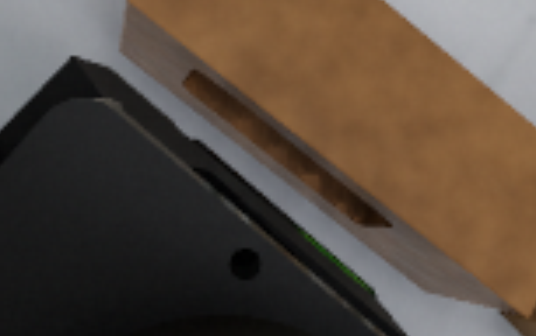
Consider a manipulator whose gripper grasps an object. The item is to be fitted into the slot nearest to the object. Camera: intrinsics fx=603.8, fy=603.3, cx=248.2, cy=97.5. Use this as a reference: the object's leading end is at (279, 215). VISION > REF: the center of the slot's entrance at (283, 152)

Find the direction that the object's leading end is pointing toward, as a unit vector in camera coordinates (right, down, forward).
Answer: [0.62, -0.73, 0.29]
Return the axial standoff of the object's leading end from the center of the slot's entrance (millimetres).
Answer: 17.2 mm
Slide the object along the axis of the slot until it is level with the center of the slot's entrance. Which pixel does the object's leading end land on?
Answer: (311, 168)
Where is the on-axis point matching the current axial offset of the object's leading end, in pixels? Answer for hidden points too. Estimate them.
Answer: (251, 197)
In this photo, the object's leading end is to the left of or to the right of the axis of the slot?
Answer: right
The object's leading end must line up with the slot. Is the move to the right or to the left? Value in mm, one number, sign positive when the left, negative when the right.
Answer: +9.7
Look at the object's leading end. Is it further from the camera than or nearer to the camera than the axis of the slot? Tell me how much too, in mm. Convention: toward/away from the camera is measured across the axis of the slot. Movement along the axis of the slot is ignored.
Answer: Unclear from this view: somewhere between 7.0 mm nearer and 11.0 mm further. I'd look again from closer, or from another side.
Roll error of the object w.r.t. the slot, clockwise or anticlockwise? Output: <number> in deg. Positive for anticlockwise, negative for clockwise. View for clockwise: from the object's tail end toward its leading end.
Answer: +1.7
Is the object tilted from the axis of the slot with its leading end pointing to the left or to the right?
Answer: right
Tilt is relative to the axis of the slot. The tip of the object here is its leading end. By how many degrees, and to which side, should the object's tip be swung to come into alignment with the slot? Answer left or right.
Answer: 3.0 degrees, left
